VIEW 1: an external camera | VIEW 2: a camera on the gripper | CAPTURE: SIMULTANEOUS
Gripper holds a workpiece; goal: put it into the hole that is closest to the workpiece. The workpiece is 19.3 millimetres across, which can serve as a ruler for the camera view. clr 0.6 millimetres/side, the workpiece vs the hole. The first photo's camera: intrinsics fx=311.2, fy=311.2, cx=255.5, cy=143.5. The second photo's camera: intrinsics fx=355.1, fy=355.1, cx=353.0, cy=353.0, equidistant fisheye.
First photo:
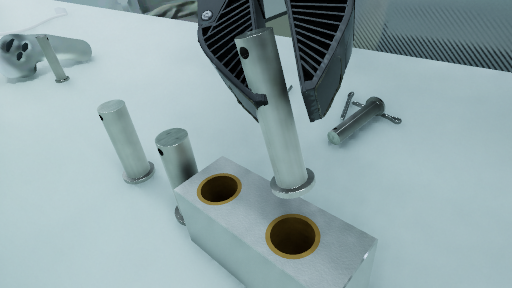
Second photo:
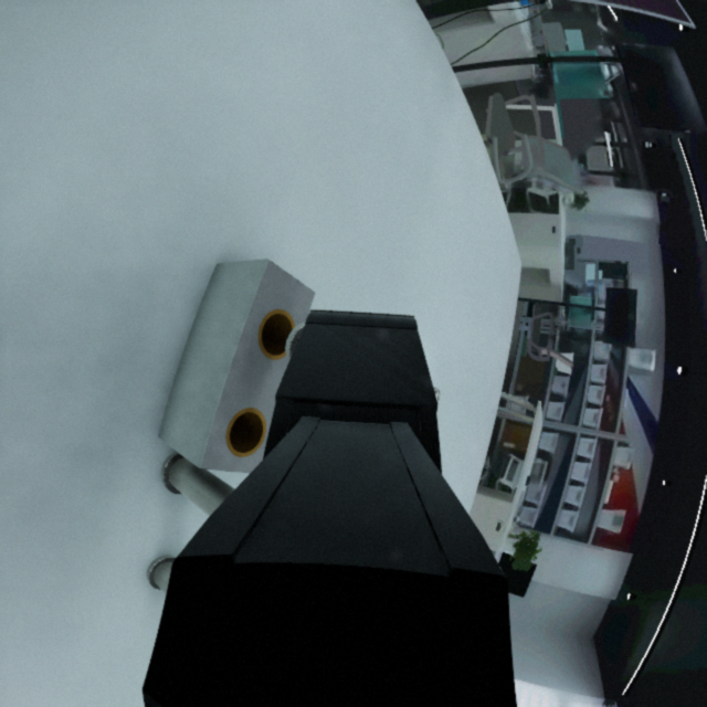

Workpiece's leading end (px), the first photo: (293, 184)
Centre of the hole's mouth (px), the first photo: (292, 234)
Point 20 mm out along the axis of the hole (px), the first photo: (291, 204)
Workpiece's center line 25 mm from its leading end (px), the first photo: (279, 133)
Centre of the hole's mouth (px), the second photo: (277, 334)
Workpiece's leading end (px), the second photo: (302, 343)
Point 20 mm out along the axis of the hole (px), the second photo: (307, 339)
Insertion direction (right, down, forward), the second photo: [-0.81, -0.13, 0.57]
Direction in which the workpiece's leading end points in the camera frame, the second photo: [-0.73, -0.35, 0.59]
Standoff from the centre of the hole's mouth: 24.3 mm
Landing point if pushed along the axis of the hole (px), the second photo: (266, 337)
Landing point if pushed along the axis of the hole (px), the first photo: (294, 221)

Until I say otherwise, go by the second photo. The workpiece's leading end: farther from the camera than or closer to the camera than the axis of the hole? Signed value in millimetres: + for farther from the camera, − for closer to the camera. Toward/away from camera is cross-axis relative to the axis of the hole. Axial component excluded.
-7.2

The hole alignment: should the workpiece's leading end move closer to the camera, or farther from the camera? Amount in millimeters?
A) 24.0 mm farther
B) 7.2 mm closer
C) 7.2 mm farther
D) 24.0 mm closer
C

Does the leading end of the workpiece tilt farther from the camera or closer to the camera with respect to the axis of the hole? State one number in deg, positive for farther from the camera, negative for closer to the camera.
3

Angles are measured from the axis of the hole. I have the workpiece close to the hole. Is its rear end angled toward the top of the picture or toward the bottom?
Bottom

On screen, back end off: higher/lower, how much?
Lower, 13°

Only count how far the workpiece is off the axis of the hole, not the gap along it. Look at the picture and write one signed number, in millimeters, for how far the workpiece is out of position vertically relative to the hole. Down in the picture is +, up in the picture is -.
+2.0 mm

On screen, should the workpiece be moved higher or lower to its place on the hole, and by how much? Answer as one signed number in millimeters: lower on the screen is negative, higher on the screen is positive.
+2.0 mm

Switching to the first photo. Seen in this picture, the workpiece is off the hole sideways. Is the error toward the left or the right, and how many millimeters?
Toward the right, 1.3 mm

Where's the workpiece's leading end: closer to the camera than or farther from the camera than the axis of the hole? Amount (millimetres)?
7.4 mm farther

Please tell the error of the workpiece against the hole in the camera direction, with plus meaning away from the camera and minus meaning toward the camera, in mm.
+7.4 mm

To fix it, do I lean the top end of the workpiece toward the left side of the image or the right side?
Right side

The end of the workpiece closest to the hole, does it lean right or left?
It leans right.
